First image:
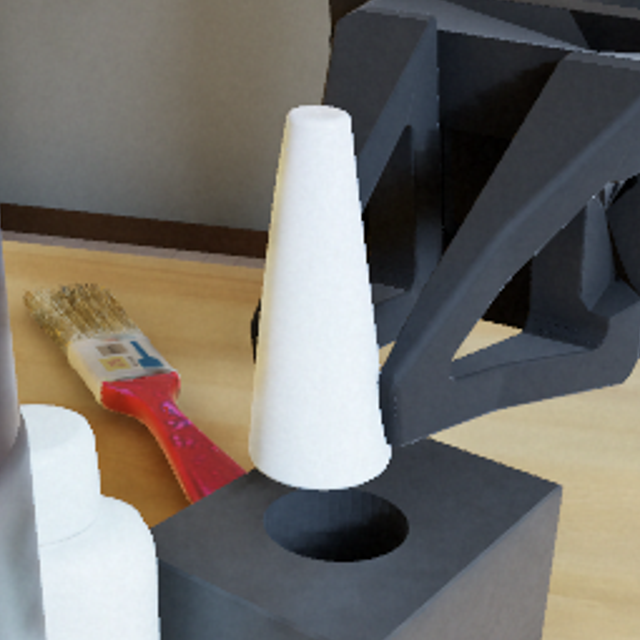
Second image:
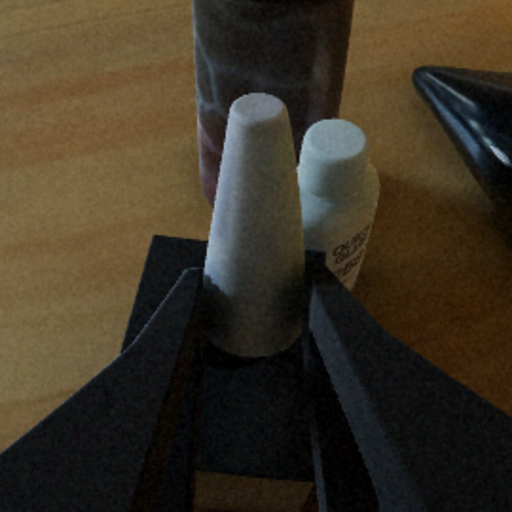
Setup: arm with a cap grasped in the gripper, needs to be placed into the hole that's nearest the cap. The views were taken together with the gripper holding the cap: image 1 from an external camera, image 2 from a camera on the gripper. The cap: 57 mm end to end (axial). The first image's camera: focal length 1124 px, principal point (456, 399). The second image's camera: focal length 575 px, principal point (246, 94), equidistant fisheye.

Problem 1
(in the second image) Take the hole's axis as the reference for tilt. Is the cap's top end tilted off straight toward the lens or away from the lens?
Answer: Away from the lens, 4 degrees.

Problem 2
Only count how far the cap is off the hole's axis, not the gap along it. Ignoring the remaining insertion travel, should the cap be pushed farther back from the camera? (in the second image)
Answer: Yes.

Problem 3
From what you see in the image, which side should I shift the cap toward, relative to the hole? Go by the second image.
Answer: The left

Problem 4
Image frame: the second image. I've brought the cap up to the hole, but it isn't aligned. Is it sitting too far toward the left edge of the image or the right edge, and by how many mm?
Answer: The right edge, 5.2 mm
